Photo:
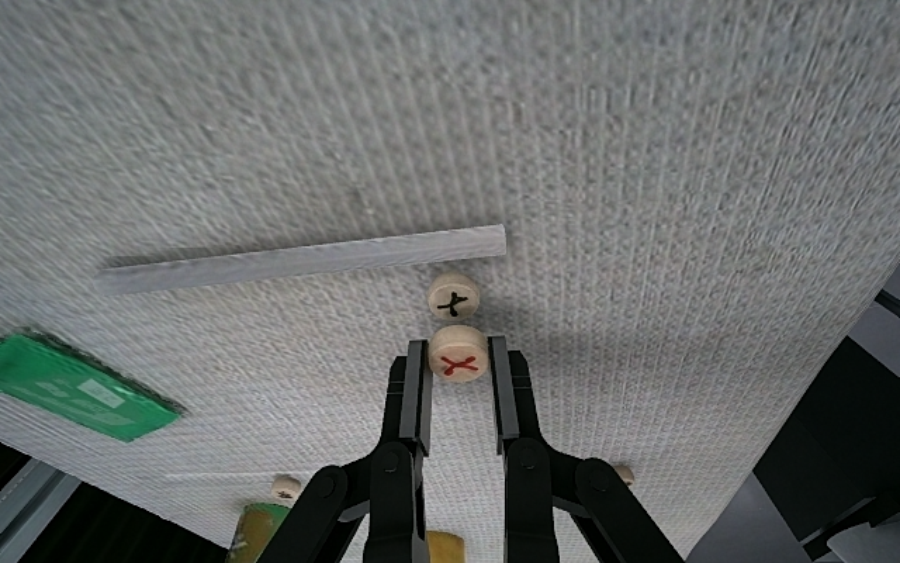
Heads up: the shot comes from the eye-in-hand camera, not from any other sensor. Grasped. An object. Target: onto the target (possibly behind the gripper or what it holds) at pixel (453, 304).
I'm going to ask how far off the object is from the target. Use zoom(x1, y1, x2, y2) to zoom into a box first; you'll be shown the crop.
zoom(370, 230, 520, 380)
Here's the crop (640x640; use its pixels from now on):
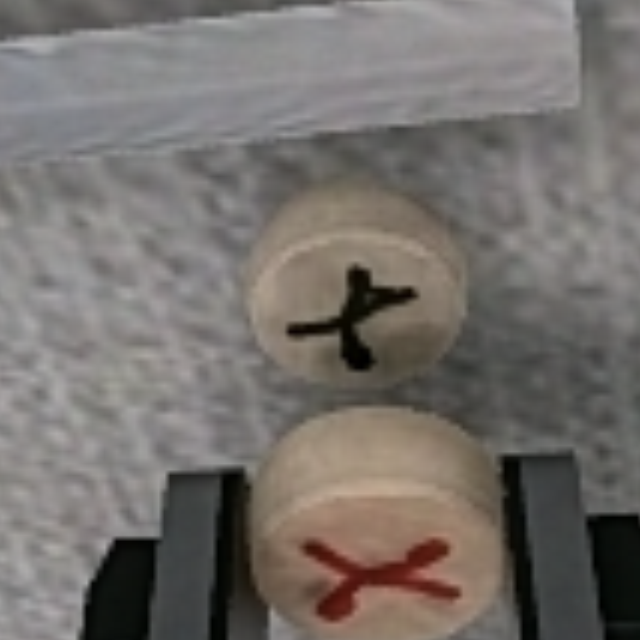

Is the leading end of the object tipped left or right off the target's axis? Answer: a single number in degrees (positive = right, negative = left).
0

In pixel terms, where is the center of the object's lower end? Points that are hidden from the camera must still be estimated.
[377, 484]

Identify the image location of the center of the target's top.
[356, 319]

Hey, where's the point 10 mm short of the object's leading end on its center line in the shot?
[378, 566]

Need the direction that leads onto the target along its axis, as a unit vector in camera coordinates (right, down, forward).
[0.01, -0.62, 0.79]

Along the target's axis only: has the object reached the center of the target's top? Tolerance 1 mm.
No

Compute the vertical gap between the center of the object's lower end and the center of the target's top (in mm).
23.9

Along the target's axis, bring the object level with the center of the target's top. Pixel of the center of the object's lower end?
[375, 320]

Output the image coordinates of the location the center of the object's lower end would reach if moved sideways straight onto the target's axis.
[356, 484]
